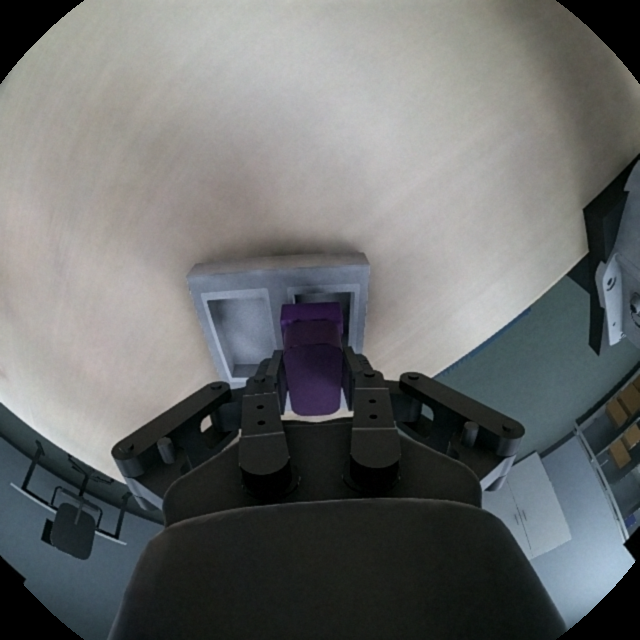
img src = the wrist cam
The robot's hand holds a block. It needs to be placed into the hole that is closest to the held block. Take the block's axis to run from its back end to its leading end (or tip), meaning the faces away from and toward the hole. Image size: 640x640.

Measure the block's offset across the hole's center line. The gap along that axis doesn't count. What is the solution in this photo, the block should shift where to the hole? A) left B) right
B
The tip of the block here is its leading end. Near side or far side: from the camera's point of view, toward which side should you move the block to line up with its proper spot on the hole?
Near side
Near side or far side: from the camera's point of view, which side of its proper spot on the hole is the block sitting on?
Far side
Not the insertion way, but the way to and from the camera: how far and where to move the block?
2.5 mm closer to the camera
